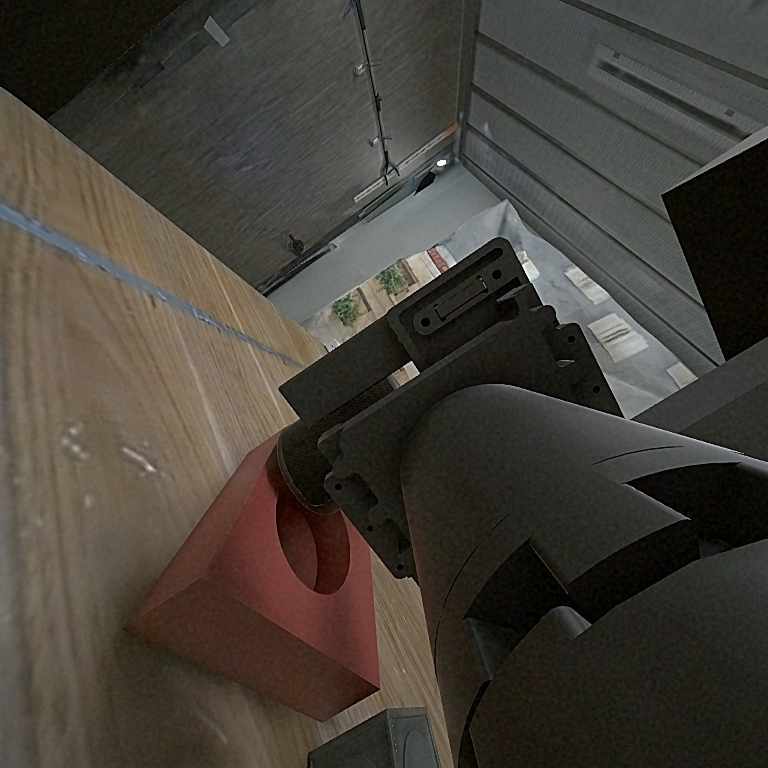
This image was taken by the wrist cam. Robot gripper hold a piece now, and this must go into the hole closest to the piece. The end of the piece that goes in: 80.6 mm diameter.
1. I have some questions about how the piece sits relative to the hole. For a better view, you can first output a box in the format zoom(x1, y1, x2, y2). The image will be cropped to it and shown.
zoom(140, 330, 450, 640)
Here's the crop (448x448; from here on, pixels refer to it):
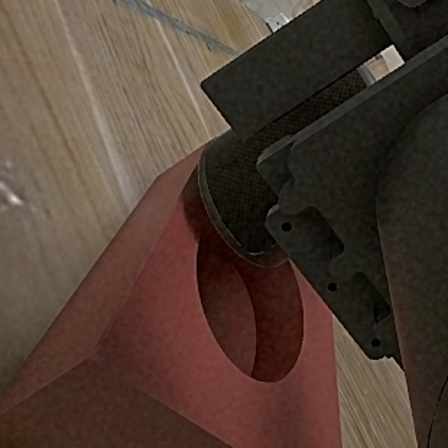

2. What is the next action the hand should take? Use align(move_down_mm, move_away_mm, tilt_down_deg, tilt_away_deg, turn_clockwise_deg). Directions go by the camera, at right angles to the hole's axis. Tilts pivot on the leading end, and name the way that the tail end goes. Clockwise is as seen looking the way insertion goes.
align(40.8, -9.6, -1, -1, 0)
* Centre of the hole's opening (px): [256, 283]
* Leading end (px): [245, 200]
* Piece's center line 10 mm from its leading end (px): [259, 191]

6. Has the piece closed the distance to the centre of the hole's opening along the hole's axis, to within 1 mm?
No
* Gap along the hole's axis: 10 mm
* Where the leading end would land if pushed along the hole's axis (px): [231, 209]
